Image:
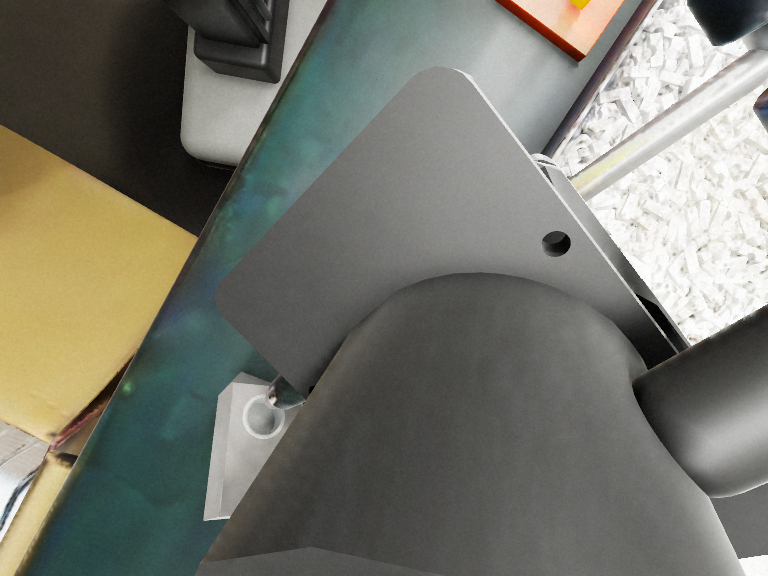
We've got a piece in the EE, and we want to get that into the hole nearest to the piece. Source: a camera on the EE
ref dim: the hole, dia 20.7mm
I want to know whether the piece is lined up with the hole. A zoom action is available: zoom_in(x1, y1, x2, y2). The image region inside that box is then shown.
zoom_in(210, 340, 310, 440)
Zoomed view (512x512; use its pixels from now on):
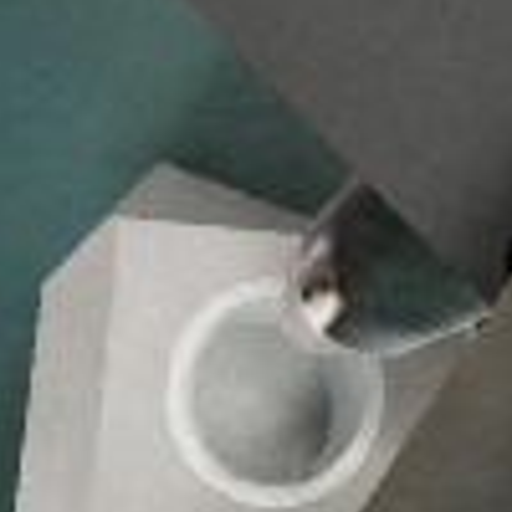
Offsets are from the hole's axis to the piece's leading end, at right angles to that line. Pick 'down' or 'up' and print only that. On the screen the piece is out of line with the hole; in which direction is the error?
up
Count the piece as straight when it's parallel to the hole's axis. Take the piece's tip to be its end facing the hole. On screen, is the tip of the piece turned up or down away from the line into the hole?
down
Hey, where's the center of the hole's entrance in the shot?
[278, 389]
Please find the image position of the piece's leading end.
[314, 315]
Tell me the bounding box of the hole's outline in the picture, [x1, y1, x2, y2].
[184, 295, 367, 488]
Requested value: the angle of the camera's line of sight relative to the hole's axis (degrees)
24.2 degrees
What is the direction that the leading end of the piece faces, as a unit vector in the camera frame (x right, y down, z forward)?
[-0.71, 0.53, 0.47]
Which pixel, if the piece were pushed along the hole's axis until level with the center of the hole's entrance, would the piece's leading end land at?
[303, 322]
